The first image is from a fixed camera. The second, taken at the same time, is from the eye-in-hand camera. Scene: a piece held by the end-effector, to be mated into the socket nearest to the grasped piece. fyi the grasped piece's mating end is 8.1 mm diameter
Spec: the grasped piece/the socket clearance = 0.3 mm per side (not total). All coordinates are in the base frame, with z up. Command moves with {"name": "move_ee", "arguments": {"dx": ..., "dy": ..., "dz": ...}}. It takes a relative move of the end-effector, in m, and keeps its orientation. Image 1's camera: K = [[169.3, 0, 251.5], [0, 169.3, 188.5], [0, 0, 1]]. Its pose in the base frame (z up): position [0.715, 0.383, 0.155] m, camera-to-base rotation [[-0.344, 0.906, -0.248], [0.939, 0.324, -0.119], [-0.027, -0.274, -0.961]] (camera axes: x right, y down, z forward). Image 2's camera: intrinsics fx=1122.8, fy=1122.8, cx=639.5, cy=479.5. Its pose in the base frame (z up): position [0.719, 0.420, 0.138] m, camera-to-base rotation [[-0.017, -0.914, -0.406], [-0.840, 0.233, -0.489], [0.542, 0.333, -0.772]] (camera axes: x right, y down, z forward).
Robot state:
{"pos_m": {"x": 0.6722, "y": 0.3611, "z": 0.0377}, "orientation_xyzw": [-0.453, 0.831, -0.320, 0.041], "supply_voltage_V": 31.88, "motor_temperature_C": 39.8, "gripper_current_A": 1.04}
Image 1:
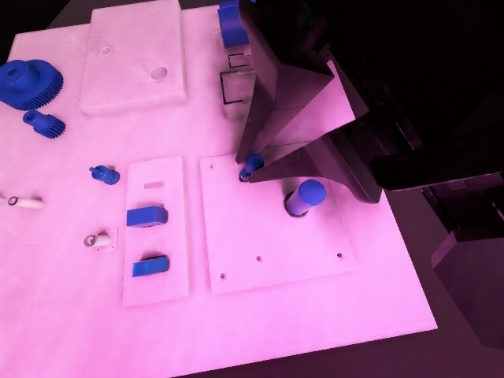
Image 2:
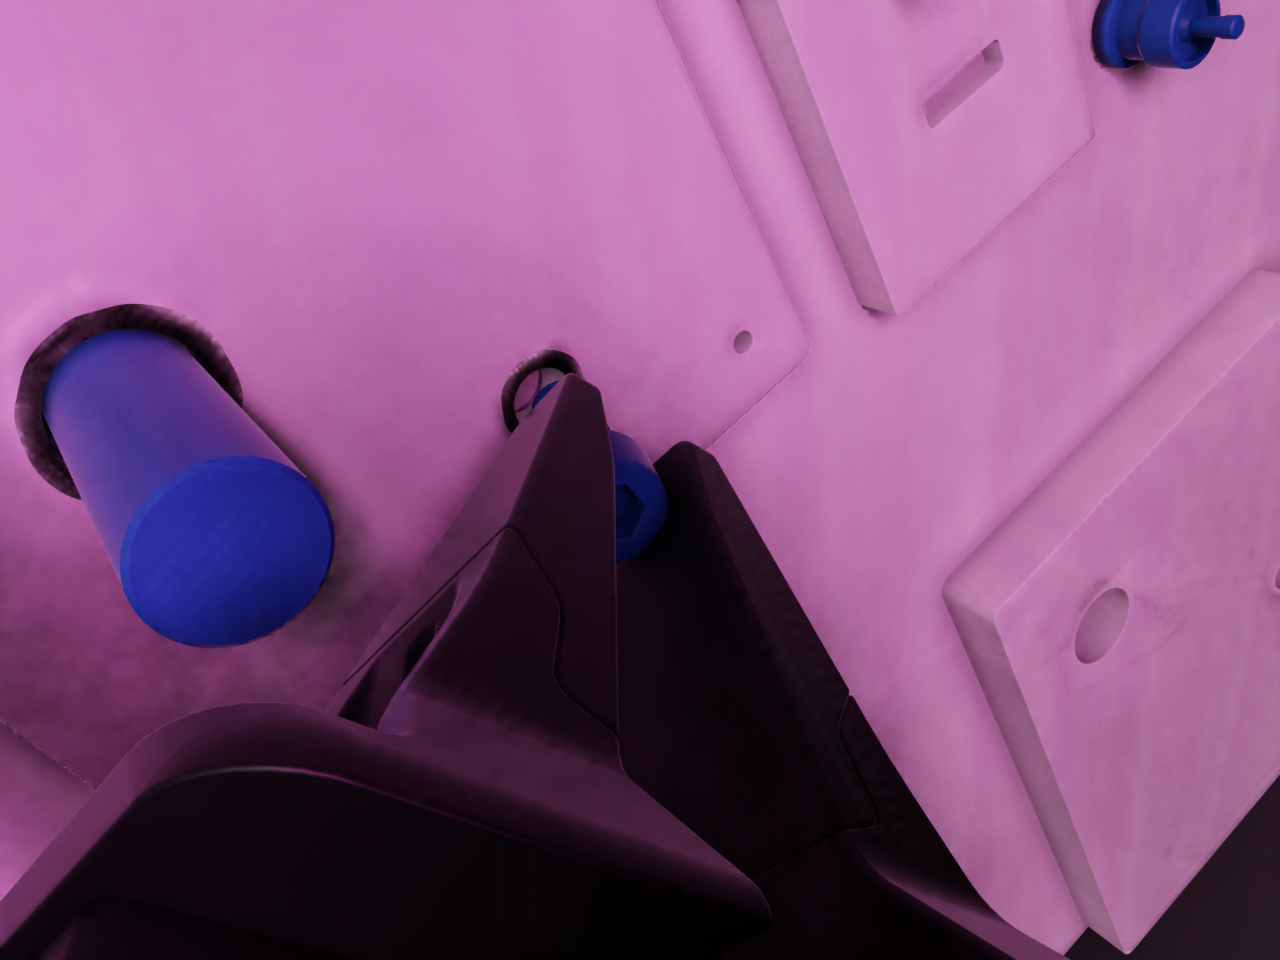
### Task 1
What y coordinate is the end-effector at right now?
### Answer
0.3611
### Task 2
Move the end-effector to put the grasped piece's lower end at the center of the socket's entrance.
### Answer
{"name": "move_ee", "arguments": {"dx": -0.0006, "dy": -0.0002, "dz": -0.0051}}
